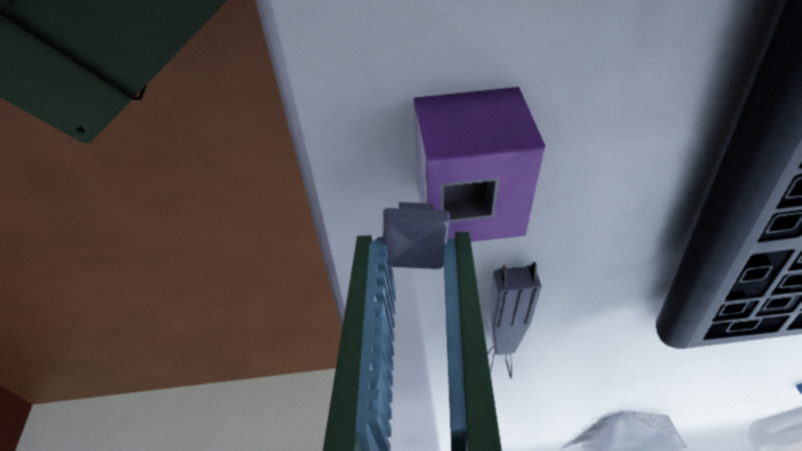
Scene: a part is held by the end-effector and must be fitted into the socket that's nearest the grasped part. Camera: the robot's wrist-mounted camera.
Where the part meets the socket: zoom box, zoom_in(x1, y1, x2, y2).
zoom_in(240, 100, 510, 370)
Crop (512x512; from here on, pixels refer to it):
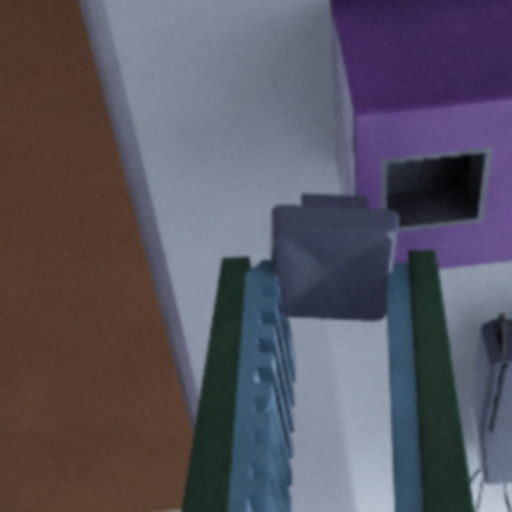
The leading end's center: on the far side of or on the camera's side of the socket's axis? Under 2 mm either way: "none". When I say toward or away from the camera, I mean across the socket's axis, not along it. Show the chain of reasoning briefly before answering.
Leading end at (333, 220), socket at (434, 192)
Gap along the axis ≈ 5.5 mm
Pushed straight in, it lands at (328, 190)
Its miss has a component of 23.8 px towards the camera
Scale that way ≈ 4.79 px/mm
Offset = 23.8 / 4.79 = 5.0 mm
Answer: Camera's side
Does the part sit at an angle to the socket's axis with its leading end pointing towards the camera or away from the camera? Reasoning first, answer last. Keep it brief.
If it were straight, the part would be seen about 49° from end-on
It's seen about 40° from end-on
Its tail end leans 49 - 40 = 9° towards the camera, so its leading end points away from the camera
Answer: Away
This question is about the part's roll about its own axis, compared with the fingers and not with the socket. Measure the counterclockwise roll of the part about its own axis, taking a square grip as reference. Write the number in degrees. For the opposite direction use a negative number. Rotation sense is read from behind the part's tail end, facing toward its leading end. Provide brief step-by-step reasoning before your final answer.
Across its leading end, its midline runs from (300, 218) to (365, 221)
Square in the fingers, that would run from (300, 221) to (365, 218)
So it's rolled about 7° clockwise
Answer: -7
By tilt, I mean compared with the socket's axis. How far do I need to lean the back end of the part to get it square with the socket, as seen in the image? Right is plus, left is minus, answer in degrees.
6°
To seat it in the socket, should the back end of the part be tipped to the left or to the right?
right
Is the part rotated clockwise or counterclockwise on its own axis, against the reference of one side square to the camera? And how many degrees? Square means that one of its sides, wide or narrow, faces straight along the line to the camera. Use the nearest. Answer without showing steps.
2° clockwise
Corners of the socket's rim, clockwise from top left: (387, 163), (485, 152), (477, 218), (386, 228)
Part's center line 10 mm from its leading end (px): (331, 270)
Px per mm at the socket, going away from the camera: 4.7
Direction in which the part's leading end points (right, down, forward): [0.04, -0.66, 0.75]
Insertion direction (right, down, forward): [-0.10, -0.75, 0.65]
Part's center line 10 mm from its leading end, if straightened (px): (342, 277)
